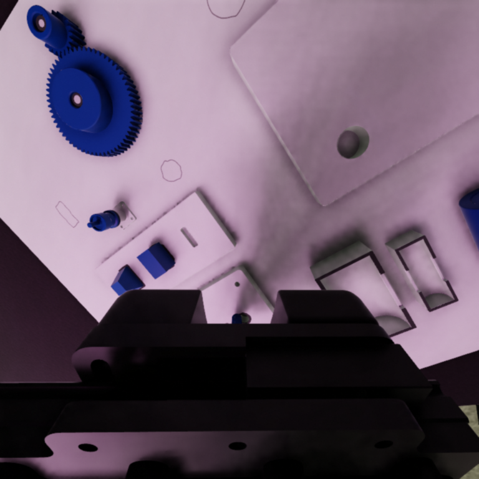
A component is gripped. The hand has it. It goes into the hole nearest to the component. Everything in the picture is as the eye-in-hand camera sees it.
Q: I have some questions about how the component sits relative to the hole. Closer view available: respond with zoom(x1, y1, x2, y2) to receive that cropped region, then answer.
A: zoom(180, 270, 280, 370)
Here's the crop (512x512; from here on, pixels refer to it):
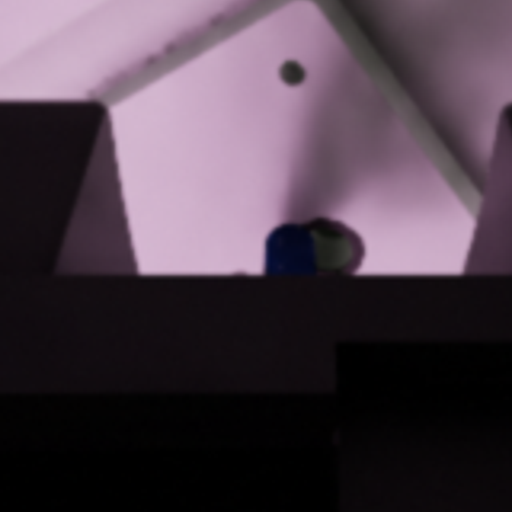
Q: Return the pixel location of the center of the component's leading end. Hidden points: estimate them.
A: [289, 245]
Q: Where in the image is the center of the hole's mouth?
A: [325, 250]
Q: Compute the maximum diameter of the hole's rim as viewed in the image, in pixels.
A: 54 px
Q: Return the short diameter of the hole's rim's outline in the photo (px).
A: 44 px
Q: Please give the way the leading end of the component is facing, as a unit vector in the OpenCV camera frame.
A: [-0.02, -0.12, 0.99]
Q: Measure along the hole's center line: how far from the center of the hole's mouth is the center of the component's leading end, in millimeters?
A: 4 mm
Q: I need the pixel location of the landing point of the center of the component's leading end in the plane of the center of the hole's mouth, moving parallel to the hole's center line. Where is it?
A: [293, 229]
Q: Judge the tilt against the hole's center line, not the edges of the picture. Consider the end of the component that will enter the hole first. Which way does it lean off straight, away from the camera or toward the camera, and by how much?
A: Away from the camera, 12°
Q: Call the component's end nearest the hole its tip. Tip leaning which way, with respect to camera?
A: Away from the camera.
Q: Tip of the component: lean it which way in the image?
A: Right
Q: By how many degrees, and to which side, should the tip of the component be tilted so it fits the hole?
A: 7° to the right
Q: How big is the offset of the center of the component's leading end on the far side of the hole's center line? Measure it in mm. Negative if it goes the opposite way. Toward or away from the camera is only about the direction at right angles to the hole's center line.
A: -3
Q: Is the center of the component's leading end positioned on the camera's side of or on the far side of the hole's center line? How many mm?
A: camera's side, 3 mm
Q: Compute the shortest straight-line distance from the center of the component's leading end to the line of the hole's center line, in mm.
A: 6 mm
